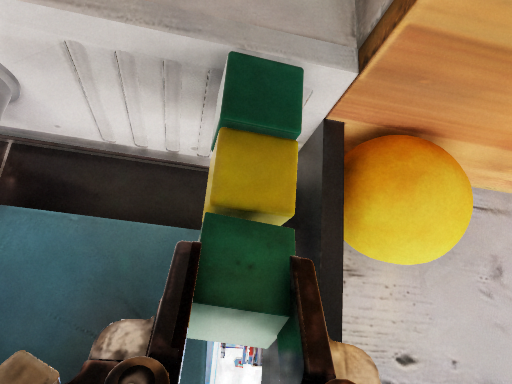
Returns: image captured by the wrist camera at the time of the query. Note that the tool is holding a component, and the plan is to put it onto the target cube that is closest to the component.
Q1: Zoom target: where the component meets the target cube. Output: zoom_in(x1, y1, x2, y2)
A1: zoom_in(120, 100, 360, 340)
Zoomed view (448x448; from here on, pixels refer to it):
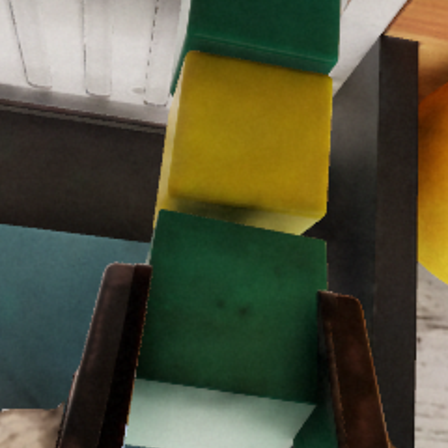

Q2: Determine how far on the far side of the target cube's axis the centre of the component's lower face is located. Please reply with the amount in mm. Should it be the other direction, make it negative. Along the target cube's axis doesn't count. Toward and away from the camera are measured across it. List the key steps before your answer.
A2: Leading end at (226, 267), target cube at (232, 227)
Gap along the axis ≈ 8.9 mm
Pushed straight on, it lands at (230, 221)
Its miss has a component of 6.5 px towards the camera
Scale that way ≈ 1.27 px/mm
Offset = 6.5 / 1.27 = 5.1 mm
Final answer: -5.1

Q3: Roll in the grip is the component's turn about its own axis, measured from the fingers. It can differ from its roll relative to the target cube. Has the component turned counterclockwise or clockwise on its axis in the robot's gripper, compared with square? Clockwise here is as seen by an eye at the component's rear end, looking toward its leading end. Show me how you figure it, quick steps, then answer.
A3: Across its leading end, its midline runs from (147, 253) to (301, 281)
Square in the fingers, that would run from (147, 256) to (303, 278)
So it's rolled about 4° clockwise
Final answer: clockwise

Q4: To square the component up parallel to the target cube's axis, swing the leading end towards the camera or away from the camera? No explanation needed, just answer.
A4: towards

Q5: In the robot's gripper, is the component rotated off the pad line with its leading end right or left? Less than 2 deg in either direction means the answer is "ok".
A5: ok

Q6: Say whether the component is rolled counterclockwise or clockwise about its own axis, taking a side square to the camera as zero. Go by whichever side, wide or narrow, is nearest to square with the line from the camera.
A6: clockwise

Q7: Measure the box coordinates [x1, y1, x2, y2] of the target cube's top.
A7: [152, 197, 326, 250]

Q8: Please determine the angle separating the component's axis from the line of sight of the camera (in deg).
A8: 58

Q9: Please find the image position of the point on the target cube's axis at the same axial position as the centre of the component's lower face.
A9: (228, 272)

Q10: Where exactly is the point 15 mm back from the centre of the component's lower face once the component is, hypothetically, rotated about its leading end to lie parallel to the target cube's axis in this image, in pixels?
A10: (218, 350)
